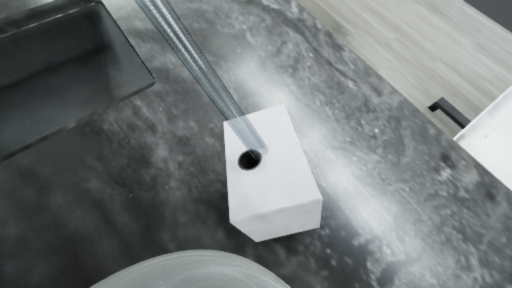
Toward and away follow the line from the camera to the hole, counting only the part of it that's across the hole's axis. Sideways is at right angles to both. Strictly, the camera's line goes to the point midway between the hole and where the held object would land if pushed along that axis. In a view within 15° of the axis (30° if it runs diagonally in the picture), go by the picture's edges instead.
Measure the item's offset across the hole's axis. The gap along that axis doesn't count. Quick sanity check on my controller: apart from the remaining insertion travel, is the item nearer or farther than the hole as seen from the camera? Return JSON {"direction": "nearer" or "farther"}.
{"direction": "nearer"}
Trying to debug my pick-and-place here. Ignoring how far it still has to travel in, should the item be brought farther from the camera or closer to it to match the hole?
Farther
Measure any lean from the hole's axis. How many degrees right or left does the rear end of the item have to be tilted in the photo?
10° right.
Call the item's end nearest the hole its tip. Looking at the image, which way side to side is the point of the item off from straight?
Right
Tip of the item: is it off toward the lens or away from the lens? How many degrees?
Toward the lens, 21°
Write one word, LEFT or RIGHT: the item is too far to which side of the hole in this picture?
RIGHT
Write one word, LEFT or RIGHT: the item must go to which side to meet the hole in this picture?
LEFT
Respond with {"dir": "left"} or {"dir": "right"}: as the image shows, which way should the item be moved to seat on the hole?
{"dir": "left"}
